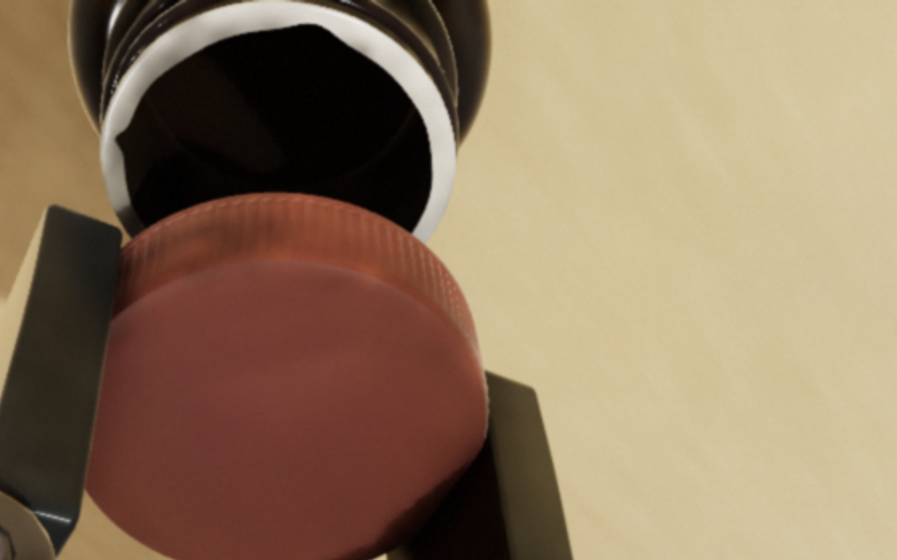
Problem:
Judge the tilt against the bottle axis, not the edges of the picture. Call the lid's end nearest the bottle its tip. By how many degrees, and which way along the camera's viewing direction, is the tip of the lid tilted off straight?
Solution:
3° away from the camera
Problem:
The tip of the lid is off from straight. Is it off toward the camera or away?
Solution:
away
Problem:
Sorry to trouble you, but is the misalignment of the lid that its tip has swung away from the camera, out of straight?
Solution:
Yes
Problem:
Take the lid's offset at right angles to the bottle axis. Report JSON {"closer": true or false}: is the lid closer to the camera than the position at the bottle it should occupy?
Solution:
{"closer": false}
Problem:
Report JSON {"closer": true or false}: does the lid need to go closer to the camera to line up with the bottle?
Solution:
{"closer": true}
